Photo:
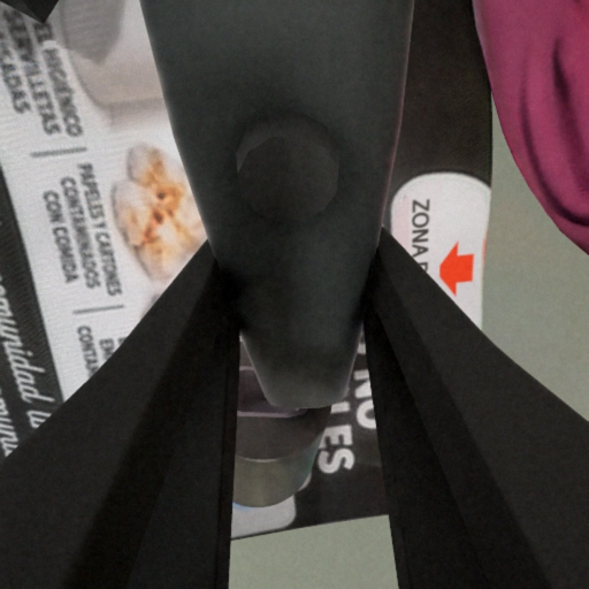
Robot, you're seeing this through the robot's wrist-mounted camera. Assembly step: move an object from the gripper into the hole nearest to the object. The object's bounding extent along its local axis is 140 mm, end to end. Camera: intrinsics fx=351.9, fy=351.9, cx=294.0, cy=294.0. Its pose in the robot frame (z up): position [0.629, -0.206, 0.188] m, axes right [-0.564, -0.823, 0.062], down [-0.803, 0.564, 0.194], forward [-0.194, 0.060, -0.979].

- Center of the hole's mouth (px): (264, 390)
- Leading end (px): (305, 393)
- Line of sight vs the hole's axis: 31°
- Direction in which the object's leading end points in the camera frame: [0.05, 0.60, 0.80]
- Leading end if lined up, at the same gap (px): (265, 382)
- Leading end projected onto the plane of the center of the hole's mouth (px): (303, 401)

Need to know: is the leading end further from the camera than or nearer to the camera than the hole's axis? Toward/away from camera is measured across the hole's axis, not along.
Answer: Nearer

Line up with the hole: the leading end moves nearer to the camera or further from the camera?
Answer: Further

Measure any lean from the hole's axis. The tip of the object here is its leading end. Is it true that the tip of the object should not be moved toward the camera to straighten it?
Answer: No

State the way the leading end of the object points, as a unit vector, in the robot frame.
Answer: [-0.67, 0.35, -0.66]

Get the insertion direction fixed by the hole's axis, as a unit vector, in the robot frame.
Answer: [-0.65, 0.53, -0.54]

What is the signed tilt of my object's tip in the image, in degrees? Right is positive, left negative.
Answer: 7°
